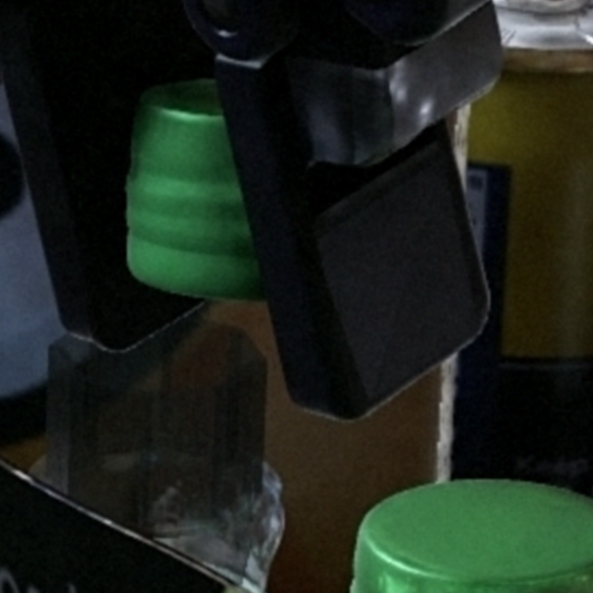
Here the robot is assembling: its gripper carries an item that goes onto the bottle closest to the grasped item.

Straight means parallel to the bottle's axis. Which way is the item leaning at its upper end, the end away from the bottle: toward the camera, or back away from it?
Back away from it
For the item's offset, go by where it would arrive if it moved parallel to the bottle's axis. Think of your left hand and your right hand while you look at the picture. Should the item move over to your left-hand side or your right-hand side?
It should move over to the left-hand side.
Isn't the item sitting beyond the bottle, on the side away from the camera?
No
